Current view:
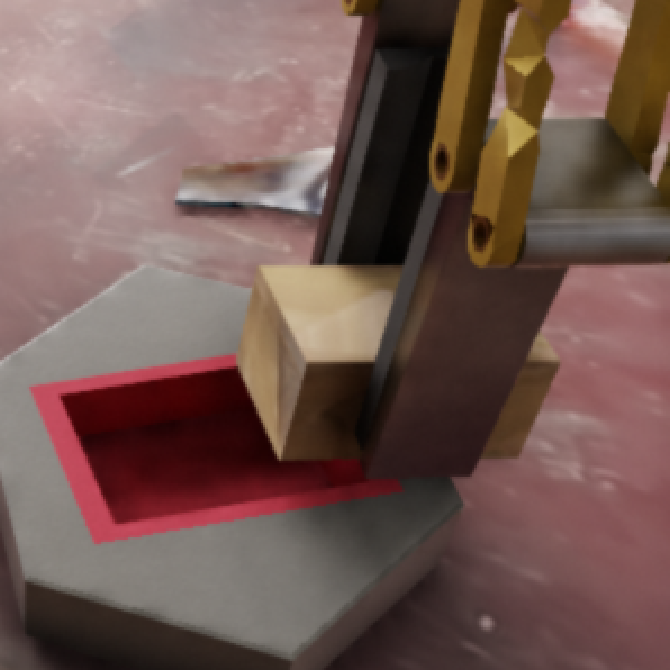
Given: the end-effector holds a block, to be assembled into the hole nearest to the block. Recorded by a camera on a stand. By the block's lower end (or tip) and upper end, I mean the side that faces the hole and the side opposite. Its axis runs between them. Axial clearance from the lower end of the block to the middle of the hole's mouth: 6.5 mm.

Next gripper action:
Tilt the block's upper end 7.5 degrees closer to the camera, pivoting on its lower end. Roll it 7.7 degrees counterclockwise, as seen from its upper end. Move the block 31.7 mm left and 13.2 mm closer to the camera. Then slide it straight in.
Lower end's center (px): [371, 409]
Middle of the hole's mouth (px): [209, 436]
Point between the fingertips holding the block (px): [382, 377]
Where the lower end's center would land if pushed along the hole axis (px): [365, 427]
